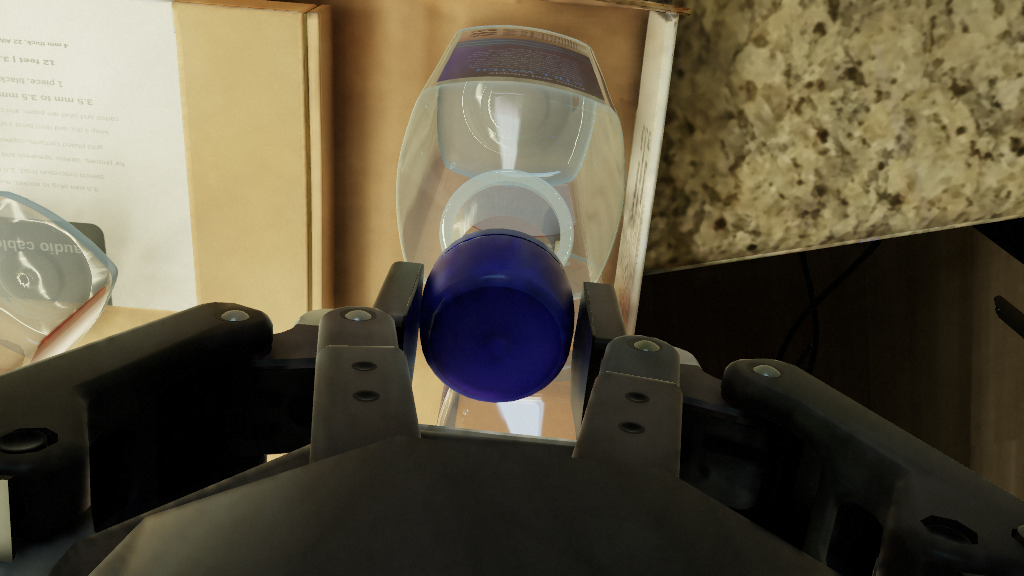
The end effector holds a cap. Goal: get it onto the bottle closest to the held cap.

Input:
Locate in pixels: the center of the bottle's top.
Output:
(504, 263)
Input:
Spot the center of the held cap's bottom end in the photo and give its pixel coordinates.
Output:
(498, 290)
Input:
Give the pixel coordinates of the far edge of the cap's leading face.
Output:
(493, 351)
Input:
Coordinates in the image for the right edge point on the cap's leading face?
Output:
(569, 296)
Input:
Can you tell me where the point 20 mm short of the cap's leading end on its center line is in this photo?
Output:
(495, 339)
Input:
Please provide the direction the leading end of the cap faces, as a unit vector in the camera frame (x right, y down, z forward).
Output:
[0.02, -0.46, 0.89]
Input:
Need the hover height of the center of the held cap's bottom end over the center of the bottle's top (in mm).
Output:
15 mm
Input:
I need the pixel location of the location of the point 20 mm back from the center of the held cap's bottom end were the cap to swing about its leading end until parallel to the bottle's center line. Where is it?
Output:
(495, 332)
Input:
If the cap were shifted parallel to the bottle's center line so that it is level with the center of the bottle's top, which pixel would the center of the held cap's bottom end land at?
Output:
(501, 265)
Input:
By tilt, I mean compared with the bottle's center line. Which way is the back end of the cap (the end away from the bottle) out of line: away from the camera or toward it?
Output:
Away from the camera
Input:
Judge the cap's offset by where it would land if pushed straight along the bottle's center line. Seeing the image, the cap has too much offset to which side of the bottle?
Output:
The left
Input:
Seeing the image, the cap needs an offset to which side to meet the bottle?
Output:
The right
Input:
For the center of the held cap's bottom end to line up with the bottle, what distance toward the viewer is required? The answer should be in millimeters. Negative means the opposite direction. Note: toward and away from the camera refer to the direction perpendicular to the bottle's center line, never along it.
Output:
1
